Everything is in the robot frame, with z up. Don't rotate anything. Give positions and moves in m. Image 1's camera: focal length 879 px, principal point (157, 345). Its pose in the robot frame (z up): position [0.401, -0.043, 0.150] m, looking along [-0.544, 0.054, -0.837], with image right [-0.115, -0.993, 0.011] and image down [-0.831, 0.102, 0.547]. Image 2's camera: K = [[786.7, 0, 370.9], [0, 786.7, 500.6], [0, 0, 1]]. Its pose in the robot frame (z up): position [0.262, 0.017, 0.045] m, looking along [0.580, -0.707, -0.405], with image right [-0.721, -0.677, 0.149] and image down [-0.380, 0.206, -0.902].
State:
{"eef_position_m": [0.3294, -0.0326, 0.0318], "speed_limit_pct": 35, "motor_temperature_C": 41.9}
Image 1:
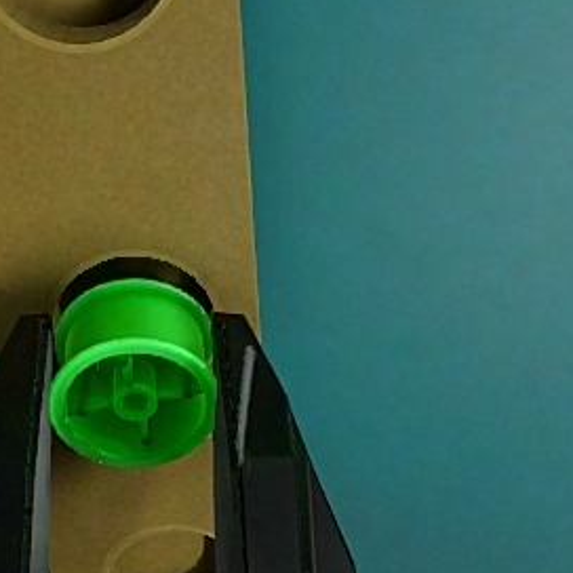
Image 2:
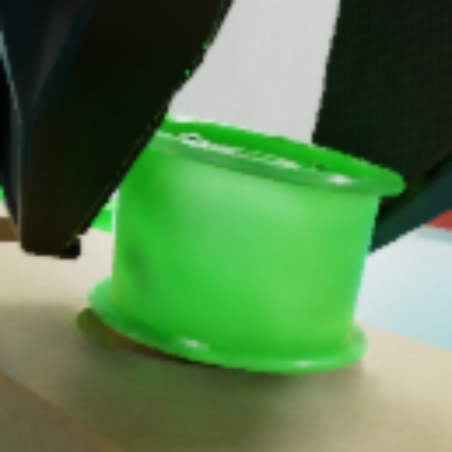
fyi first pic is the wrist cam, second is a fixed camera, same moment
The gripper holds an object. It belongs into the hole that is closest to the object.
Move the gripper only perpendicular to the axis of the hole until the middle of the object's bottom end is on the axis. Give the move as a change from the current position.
[0.0019, -0.0002, 0.0000]
